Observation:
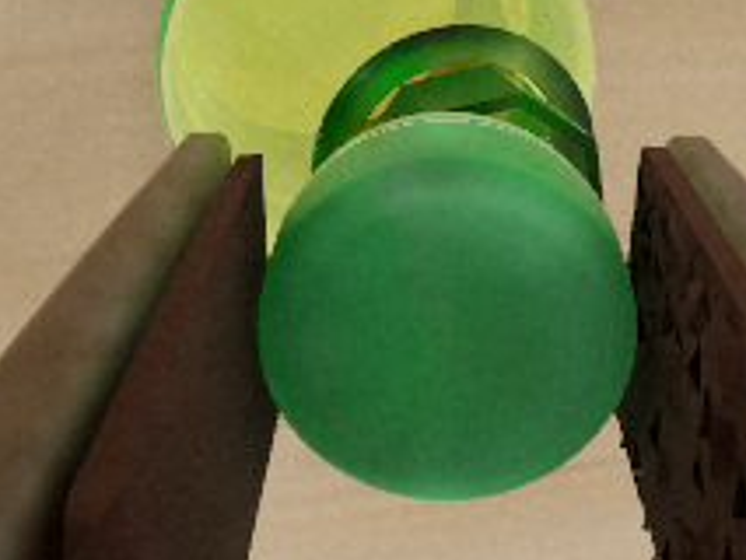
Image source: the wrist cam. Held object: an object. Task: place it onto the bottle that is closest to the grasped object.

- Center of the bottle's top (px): (494, 212)
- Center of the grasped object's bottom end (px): (446, 272)
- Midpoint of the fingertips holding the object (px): (446, 284)
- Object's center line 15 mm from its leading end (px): (447, 351)
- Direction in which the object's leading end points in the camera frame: [-0.02, -0.46, 0.89]
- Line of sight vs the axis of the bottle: 27.4°
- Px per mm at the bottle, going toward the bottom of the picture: 9.4
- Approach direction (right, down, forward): [-0.27, -0.47, 0.84]
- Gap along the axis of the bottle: 11.2 mm
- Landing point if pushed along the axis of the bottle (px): (417, 225)
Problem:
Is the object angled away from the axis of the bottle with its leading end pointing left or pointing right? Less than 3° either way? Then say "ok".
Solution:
Right
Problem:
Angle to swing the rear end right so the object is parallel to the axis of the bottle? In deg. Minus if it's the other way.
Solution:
14.2
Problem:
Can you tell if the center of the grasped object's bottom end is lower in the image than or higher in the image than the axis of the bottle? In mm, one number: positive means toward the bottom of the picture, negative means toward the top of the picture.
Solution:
0.4
